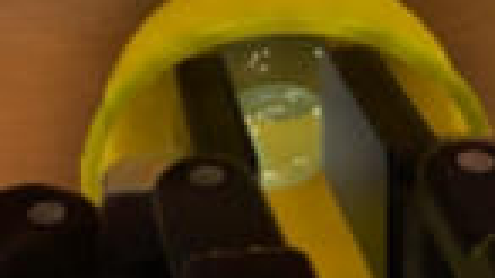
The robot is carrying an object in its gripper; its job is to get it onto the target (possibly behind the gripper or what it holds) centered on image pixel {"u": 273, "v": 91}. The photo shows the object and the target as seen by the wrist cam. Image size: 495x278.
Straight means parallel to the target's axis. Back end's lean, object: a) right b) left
a
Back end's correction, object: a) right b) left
b
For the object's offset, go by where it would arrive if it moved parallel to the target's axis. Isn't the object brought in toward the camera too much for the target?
No
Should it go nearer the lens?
Yes
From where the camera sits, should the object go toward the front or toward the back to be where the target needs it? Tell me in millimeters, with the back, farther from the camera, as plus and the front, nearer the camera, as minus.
-2.7 mm
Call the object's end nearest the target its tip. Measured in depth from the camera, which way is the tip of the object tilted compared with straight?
Toward the camera
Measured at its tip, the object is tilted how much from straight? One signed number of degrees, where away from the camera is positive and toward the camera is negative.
-5°
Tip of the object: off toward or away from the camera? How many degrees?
Toward, 5°
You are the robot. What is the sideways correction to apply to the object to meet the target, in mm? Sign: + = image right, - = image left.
+1.5 mm
